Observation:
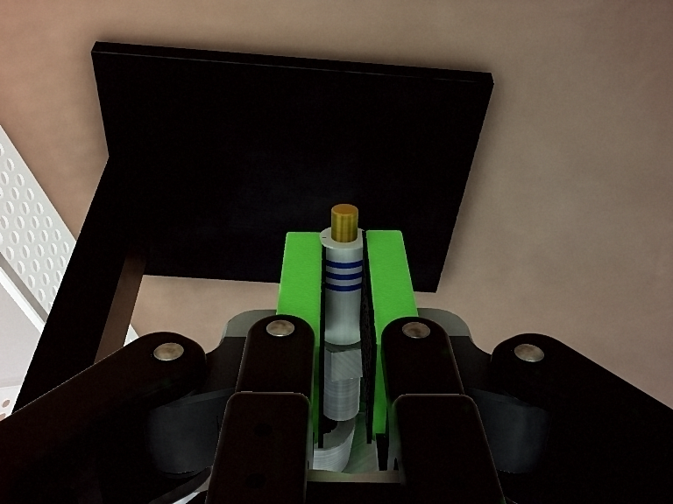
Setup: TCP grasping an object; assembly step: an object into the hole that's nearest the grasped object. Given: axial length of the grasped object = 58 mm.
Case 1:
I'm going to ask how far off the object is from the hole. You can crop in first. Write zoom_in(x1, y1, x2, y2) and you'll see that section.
zoom_in(240, 270, 410, 440)
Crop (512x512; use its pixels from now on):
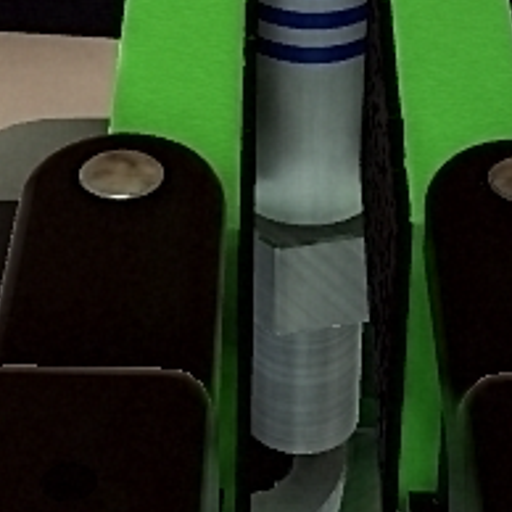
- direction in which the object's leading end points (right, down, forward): [-0.02, 0.88, 0.48]
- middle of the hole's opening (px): (236, 440)
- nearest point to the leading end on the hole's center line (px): (240, 412)
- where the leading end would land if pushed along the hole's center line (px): (296, 446)
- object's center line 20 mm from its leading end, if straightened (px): (323, 276)
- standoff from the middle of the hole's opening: 4.4 mm
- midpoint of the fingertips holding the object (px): (309, 9)

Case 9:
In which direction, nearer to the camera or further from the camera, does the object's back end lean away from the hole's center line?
further

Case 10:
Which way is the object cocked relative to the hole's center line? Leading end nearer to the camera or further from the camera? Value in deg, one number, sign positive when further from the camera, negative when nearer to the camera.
-14
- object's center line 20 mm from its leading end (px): (305, 231)
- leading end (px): (300, 417)
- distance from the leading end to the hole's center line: 5.3 mm
